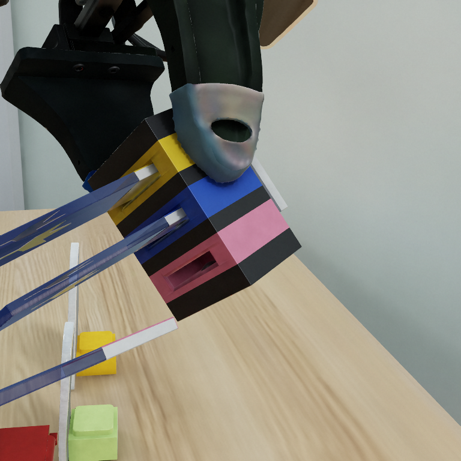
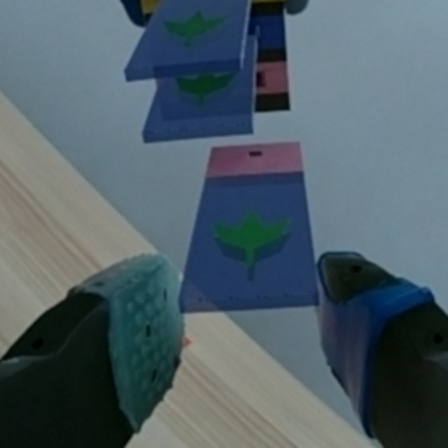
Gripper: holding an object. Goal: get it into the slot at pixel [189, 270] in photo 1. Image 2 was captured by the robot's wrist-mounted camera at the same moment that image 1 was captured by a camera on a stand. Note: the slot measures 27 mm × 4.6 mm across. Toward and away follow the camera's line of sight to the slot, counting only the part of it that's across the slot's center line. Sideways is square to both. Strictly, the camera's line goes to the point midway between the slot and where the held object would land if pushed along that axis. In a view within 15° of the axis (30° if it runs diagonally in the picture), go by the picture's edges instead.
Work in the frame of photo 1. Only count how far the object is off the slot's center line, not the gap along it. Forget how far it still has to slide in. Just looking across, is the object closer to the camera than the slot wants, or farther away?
closer

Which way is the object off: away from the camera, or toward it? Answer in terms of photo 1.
toward

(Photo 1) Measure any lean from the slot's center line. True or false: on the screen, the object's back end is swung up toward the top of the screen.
True

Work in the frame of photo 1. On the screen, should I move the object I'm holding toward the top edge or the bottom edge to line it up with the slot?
top

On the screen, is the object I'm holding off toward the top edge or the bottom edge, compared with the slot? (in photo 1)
bottom
